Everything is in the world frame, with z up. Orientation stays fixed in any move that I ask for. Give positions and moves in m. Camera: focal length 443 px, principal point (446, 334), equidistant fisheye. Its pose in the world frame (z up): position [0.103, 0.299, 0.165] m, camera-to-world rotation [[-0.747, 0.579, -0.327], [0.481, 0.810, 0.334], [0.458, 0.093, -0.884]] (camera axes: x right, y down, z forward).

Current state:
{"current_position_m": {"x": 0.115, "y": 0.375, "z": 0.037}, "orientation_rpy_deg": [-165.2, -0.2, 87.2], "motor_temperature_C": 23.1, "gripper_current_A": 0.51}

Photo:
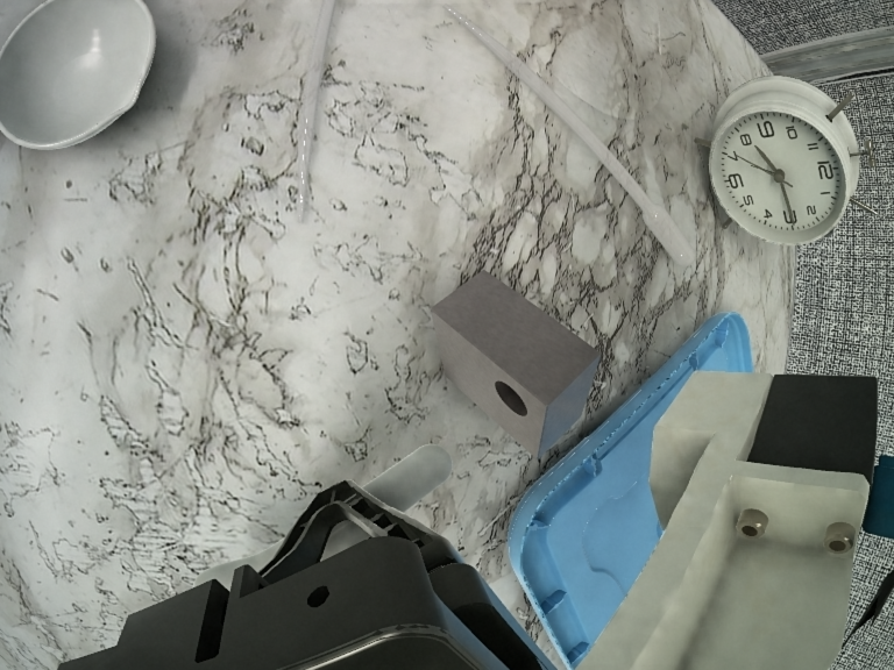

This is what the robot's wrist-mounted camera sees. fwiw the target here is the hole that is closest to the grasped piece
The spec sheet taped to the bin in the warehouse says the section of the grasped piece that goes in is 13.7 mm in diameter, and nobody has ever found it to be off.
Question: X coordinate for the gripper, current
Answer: 0.115 m
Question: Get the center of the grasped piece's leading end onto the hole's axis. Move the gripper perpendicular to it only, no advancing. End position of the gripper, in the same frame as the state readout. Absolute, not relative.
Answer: {"x": 0.115, "y": 0.373, "z": 0.041}
